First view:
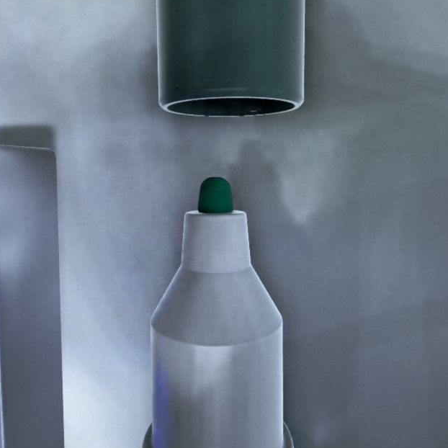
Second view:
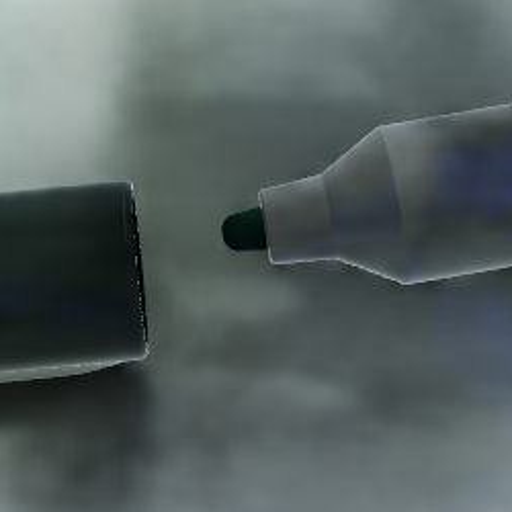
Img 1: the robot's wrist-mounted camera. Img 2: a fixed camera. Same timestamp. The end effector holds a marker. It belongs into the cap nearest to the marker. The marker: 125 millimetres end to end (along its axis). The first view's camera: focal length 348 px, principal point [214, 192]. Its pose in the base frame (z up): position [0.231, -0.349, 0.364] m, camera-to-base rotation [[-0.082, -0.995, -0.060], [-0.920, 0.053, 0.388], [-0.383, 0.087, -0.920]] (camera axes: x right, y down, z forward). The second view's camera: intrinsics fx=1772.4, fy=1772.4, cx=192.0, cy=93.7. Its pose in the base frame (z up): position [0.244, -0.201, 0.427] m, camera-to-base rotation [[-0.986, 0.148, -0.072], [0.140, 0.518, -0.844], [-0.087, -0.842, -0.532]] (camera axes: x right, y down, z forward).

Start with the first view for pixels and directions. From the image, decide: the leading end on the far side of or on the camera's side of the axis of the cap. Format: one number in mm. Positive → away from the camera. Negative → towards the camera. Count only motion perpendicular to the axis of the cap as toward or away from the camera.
-3.0
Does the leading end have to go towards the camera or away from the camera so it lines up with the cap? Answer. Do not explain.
away
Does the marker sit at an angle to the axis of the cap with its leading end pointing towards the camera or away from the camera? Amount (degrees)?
4° away
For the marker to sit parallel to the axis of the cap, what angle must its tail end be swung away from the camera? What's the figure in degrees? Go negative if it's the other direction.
4
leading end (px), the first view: [215, 176]
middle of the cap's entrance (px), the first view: [230, 108]
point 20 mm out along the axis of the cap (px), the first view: [231, 269]
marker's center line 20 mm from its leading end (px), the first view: [216, 349]
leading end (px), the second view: [222, 234]
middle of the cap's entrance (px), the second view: [139, 268]
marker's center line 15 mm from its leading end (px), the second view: [380, 207]
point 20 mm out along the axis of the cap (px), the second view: [349, 247]
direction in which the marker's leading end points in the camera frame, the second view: [-0.99, 0.17, 0.01]
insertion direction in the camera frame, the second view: [-0.99, 0.10, -0.01]
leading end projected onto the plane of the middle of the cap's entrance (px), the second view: [136, 243]
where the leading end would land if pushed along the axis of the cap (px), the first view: [214, 104]
